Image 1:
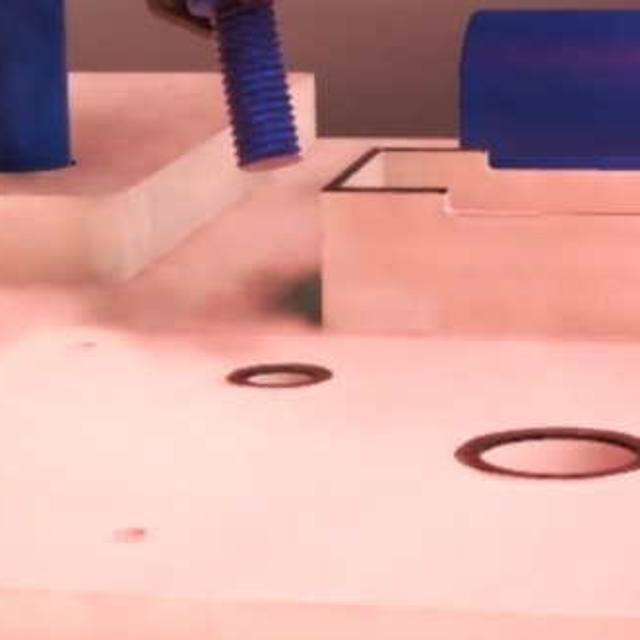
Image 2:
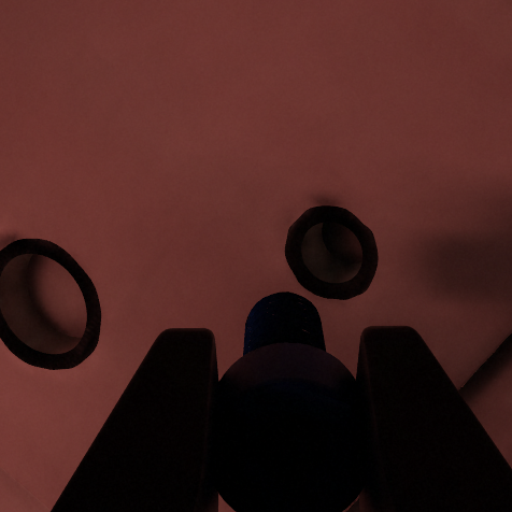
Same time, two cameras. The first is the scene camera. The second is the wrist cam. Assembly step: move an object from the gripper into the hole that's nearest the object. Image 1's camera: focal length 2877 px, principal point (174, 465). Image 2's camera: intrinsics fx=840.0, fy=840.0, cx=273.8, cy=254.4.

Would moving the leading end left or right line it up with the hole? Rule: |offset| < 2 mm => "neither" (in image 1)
neither
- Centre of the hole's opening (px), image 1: (279, 375)

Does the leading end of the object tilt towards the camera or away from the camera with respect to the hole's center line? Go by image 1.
Towards

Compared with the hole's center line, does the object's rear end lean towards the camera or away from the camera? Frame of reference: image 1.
Away
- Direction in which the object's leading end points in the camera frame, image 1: [0.17, 0.98, -0.08]
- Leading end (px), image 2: (283, 326)
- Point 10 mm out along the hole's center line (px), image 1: (277, 294)
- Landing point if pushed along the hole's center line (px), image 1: (275, 371)
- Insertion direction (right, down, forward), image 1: [0.03, 0.97, 0.26]

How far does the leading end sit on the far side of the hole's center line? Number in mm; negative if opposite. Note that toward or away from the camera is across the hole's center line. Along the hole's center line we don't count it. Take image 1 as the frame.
2
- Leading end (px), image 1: (270, 164)
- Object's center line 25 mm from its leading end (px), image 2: (288, 439)
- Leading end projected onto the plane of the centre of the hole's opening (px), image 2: (348, 258)

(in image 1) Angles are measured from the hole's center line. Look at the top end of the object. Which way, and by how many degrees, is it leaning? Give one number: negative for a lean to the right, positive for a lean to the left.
+9°
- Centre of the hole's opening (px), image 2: (330, 253)
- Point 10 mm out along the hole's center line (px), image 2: (307, 276)
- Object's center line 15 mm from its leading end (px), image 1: (248, 42)

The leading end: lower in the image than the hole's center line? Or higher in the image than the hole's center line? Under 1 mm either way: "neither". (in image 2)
neither
